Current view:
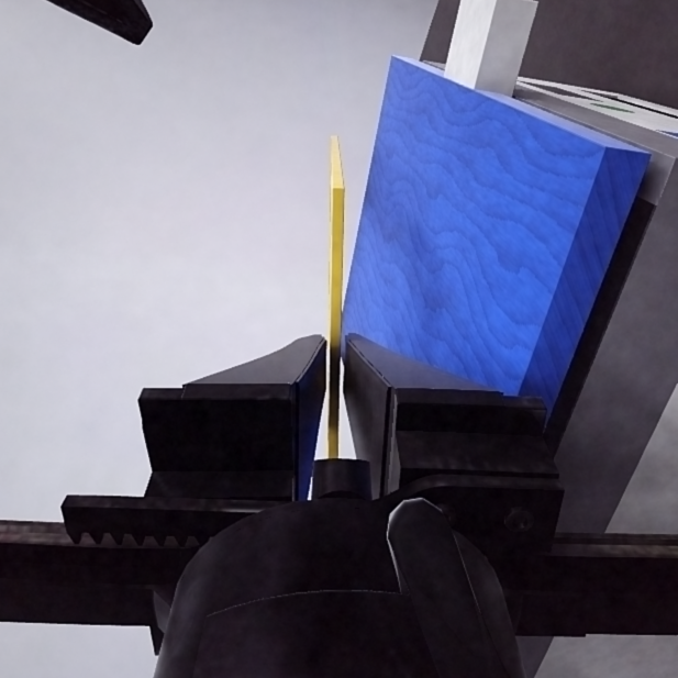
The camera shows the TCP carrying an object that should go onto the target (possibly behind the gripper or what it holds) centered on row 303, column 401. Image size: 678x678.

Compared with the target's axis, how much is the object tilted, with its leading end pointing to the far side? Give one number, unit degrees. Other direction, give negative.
-10
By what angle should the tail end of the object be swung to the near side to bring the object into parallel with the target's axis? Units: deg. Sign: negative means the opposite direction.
10
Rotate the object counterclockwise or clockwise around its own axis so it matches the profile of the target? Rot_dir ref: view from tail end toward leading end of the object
clockwise
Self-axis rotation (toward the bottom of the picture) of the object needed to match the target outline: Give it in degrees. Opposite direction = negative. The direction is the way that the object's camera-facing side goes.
5
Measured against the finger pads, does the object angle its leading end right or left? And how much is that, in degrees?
Can't tell exactly from this view: somewhere between 74° right and 106° right. I'd look again from closer, or from another side.
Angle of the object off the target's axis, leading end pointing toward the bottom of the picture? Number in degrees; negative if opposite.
-5
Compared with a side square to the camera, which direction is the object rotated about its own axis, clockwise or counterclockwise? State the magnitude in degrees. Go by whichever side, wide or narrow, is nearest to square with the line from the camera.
19° clockwise
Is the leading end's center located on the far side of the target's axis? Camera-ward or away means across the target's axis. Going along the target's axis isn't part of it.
yes
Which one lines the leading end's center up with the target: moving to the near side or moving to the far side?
near side
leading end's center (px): (337, 291)
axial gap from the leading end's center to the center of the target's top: 17.6 mm
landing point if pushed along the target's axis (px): (380, 296)
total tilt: 11°
